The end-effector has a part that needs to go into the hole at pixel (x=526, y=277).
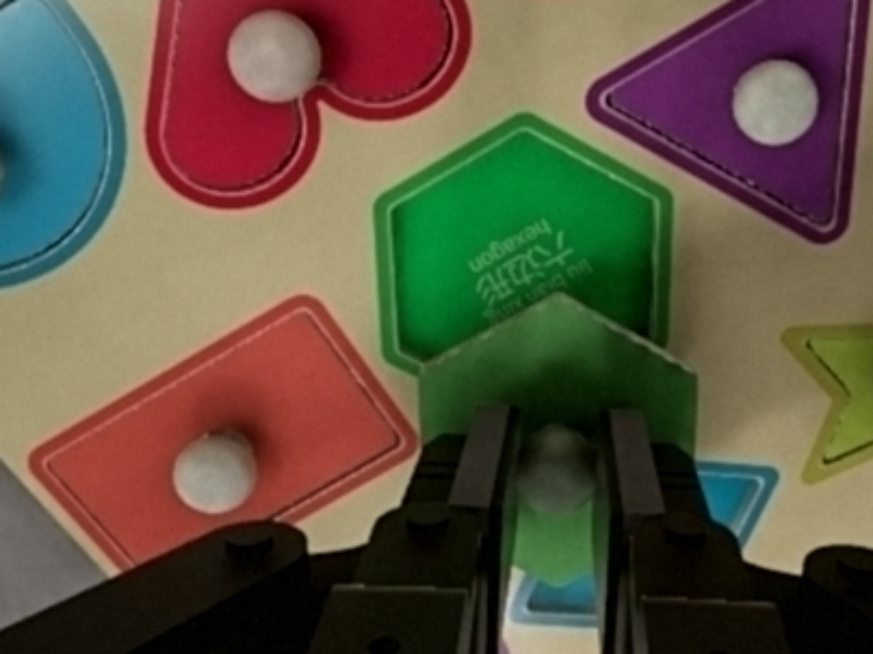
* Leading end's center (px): x=557, y=440
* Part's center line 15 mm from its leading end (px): x=556, y=484
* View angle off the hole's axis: 20.4°
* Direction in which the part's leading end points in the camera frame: [0.01, -0.26, 0.97]
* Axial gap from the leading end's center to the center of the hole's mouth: 18.3 mm
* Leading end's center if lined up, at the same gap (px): x=534, y=317
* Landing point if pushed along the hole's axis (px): x=547, y=389
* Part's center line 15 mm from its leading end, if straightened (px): x=567, y=490
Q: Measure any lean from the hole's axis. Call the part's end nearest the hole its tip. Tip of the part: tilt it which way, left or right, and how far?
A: 5.7° to the left
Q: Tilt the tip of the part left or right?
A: Left
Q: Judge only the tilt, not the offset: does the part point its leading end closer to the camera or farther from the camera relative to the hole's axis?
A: Farther
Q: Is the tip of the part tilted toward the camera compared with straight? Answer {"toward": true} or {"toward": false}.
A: {"toward": false}
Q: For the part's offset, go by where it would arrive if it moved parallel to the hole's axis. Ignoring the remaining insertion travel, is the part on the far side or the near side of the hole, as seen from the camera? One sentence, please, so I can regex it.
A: It is on the far side.
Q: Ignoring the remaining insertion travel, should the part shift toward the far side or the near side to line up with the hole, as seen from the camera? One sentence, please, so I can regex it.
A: It should shift toward the near side.
